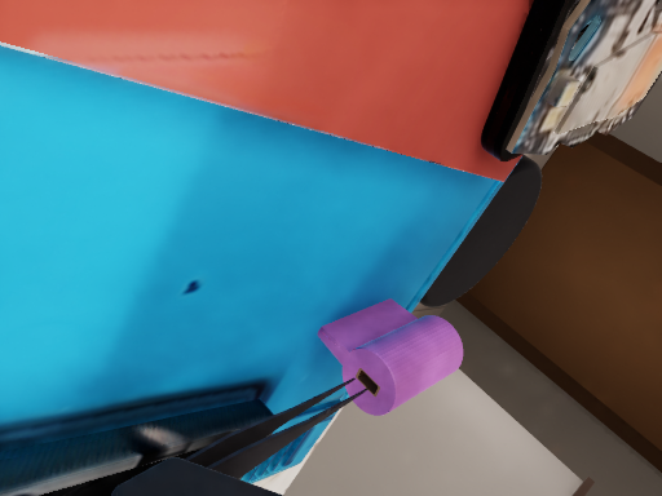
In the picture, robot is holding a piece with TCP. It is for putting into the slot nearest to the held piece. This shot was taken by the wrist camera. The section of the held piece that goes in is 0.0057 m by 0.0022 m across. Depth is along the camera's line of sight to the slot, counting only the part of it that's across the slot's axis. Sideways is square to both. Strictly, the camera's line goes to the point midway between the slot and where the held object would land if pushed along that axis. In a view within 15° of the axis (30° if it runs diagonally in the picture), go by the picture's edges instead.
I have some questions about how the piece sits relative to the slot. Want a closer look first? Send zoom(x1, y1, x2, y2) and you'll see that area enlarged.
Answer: zoom(290, 310, 420, 440)
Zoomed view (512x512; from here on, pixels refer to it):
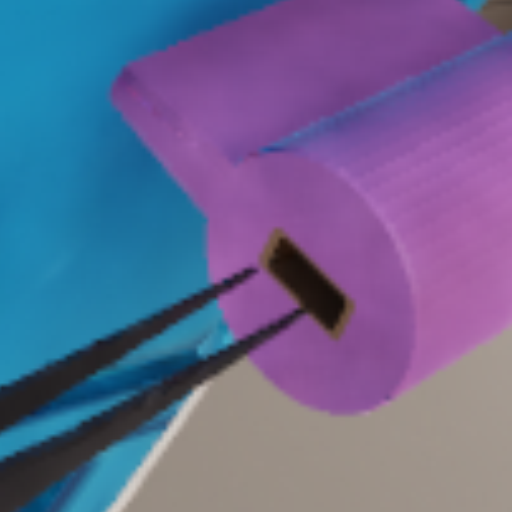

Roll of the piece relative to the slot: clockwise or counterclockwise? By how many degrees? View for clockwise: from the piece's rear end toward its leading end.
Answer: 6 degrees counterclockwise

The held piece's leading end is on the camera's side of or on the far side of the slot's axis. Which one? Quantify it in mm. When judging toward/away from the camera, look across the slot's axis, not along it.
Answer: 0.5 mm to the camera's side

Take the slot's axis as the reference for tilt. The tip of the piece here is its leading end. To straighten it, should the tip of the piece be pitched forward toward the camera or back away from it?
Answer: The tip should be pitched forward toward the camera.

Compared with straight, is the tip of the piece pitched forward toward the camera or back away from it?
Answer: The tip is pitched back away from the camera.

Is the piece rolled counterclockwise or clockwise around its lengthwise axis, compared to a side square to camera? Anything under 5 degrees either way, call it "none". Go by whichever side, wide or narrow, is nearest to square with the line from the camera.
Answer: Counterclockwise

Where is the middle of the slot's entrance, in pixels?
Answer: (306, 283)

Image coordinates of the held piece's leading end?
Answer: (279, 290)

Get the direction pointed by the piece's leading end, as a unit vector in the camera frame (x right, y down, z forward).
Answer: [0.62, -0.17, 0.76]

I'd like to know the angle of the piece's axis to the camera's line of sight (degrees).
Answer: 42

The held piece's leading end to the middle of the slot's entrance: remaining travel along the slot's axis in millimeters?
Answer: 3.1 mm

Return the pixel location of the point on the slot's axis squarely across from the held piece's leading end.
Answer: (278, 299)

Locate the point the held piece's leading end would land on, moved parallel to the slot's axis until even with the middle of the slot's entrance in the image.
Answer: (307, 275)

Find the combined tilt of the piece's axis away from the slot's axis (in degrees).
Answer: 6
